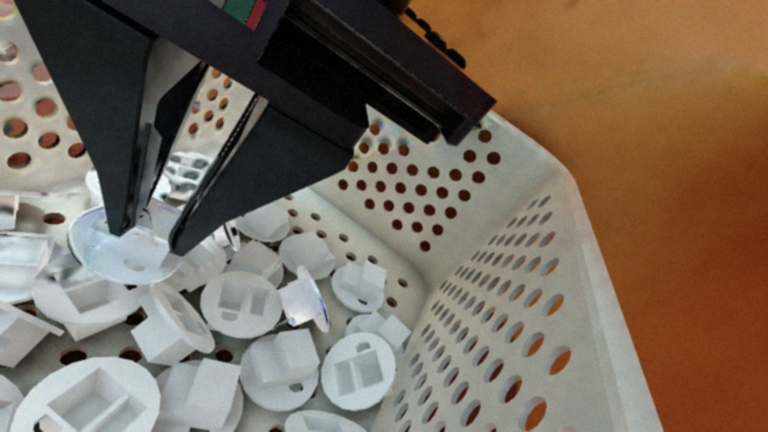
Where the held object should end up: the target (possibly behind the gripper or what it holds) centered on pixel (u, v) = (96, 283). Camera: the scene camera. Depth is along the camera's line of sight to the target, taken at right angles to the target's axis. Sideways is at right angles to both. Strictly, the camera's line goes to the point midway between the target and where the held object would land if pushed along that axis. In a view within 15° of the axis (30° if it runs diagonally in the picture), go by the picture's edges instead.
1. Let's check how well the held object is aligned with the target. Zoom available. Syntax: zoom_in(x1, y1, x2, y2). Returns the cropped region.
zoom_in(20, 160, 260, 400)
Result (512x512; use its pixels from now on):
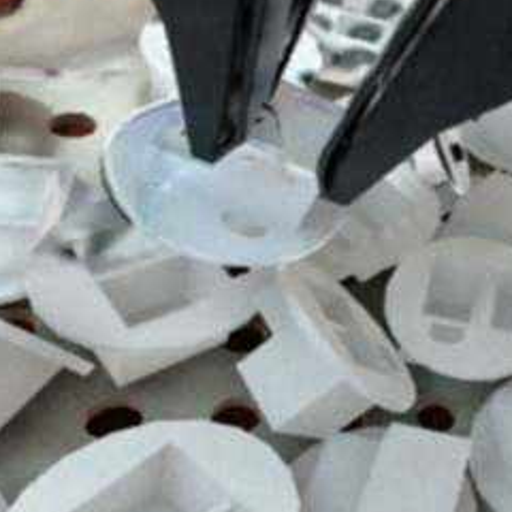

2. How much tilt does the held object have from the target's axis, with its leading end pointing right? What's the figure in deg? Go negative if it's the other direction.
-12

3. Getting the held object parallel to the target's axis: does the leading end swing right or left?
Right
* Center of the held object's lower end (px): (231, 184)
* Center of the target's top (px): (163, 262)
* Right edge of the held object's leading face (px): (342, 206)
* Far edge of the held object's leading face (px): (242, 111)
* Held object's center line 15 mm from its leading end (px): (268, 123)
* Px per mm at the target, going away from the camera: 4.8

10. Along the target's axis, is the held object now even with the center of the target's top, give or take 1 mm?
No
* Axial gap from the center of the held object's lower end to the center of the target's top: 21.2 mm
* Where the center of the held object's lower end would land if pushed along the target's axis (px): (214, 269)
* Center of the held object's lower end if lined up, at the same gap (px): (175, 175)
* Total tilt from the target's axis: 12 degrees
